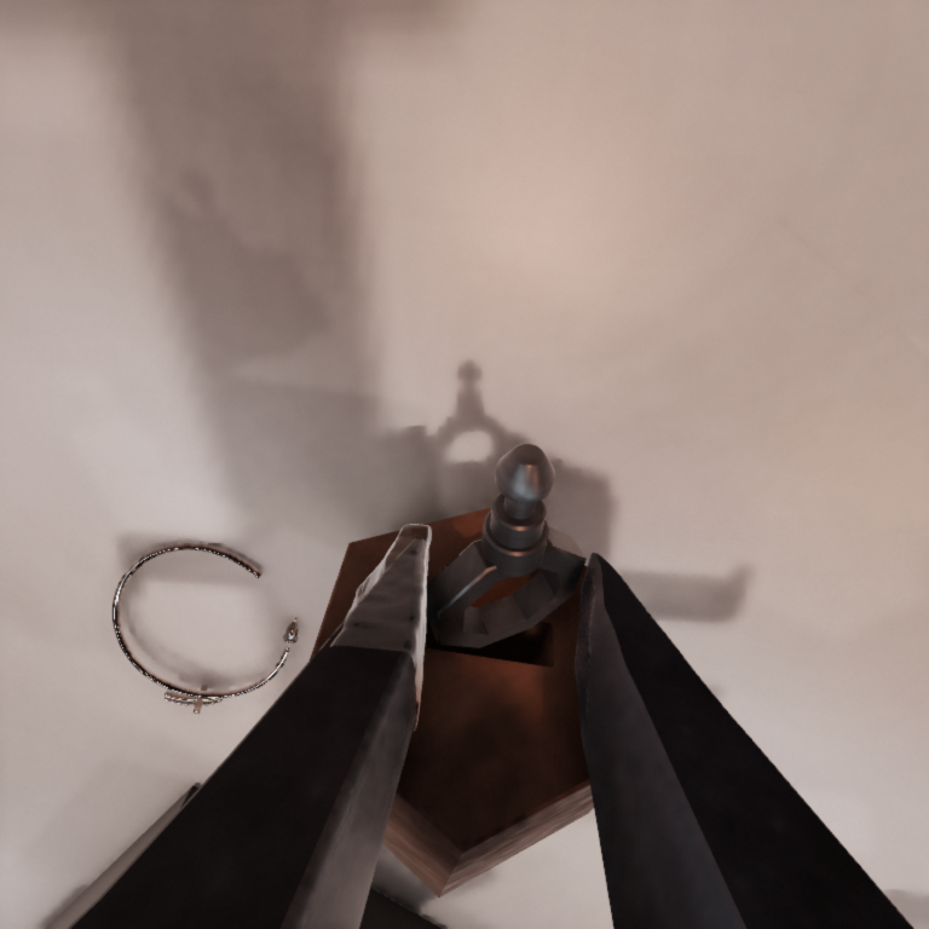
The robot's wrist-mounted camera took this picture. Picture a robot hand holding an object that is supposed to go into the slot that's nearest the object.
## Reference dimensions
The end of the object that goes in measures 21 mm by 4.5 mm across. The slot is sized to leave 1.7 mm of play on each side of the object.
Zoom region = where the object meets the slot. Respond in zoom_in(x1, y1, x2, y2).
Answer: zoom_in(250, 370, 730, 850)
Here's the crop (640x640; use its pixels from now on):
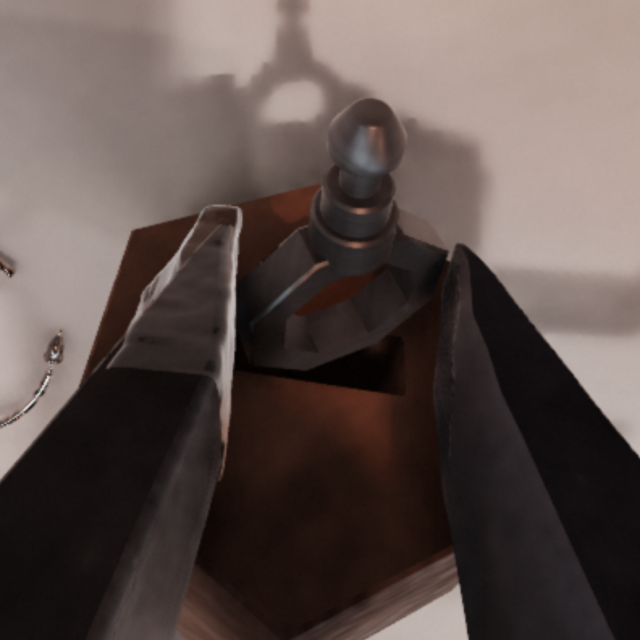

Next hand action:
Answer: Tilt the object's rear end 4 degrees to the right and 7 degrees further from the camera, pivoting on its leading end. Twist it 28 degrees clockwise, as seen from its rear end. Shift the object 3 mm to the left and 2 mm further from the camera. Then push it straight in.

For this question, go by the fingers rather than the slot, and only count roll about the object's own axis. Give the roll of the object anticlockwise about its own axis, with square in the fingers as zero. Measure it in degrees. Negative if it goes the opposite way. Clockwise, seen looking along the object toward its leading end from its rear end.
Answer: 26

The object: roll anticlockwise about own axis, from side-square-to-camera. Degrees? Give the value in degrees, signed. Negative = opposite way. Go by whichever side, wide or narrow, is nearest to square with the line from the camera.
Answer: 34
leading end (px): [332, 340]
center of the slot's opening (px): [306, 350]
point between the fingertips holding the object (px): [341, 265]
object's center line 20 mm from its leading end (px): [350, 238]
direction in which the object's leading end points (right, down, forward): [-0.03, 0.69, 0.72]
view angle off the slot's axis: 32 degrees
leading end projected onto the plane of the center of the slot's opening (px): [321, 373]
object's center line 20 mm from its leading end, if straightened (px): [371, 224]
